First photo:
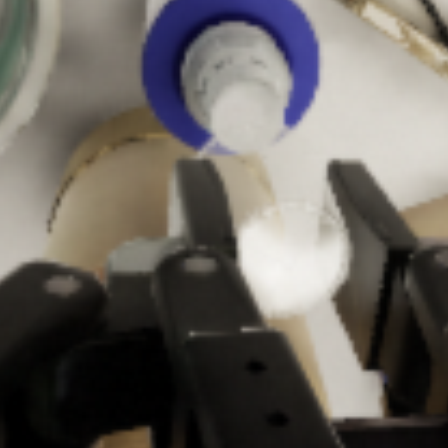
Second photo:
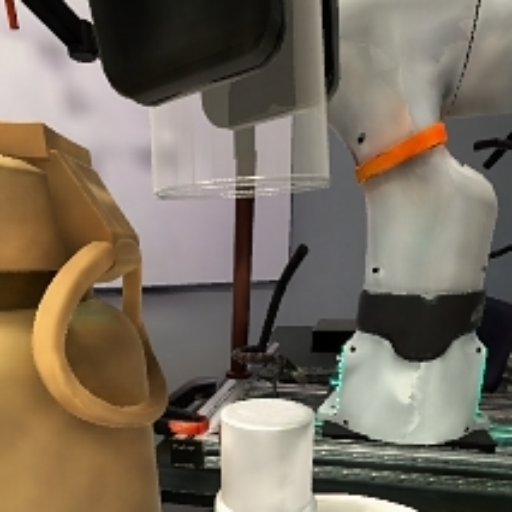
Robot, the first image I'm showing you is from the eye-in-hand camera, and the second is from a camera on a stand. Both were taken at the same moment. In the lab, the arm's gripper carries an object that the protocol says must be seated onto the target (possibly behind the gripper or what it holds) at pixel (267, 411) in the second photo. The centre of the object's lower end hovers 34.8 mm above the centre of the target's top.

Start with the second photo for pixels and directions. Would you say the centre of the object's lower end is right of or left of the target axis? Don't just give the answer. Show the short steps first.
Leading end at [241, 192], target at [267, 411]
Gap along the axis ≈ 34.8 mm
Pushed straight on, it lands at [244, 407]
Its miss has a component of 23.3 px left
Scale that way ≈ 5.31 px/mm
Offset = 23.3 / 5.31 = 4.4 mm
=> Left

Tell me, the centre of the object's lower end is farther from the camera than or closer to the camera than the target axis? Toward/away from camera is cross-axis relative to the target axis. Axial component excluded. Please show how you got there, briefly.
The second photo: leading end at [241, 192], target at [267, 411]
The first photo: leading end at [255, 189], target at [247, 117]
Let g be the gap along the axis, d the offset away from the second photo's camera, and s the offset to the right in the second photo
s ≈ -4.4 mm
In the second photo it looks 33.9 mm out along the axis: 0.95 g + 0.31 d + 0.01 s = 33.9
In the first photo it looks -2.4 mm across the axis (right is positive): -1.0 d - 0.02 s = -2.4
Solving: g = 34.9 mm, d = 2.5 mm
=> Farther

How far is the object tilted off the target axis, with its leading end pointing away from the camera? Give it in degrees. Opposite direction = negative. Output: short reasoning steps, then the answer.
If it were straight, the object would be seen about 97° from end-on
It's seen about 93° from end-on
Its tail end leans 97 - 93 = 4° closer to the camera, so its leading end points farther from the camera
=> 4

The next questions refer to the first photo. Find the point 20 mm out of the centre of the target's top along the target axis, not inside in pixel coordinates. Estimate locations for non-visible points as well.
[254, 142]

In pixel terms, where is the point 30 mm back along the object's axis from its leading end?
[284, 253]

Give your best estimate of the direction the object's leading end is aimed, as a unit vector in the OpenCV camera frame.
[0.02, -0.23, 0.97]

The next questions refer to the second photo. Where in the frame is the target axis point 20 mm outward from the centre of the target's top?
[268, 295]

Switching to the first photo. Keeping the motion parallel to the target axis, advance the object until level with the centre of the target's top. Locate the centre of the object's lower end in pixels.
[242, 138]

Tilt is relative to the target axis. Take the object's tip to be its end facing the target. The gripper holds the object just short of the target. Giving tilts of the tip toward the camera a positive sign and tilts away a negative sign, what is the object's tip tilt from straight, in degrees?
+2°
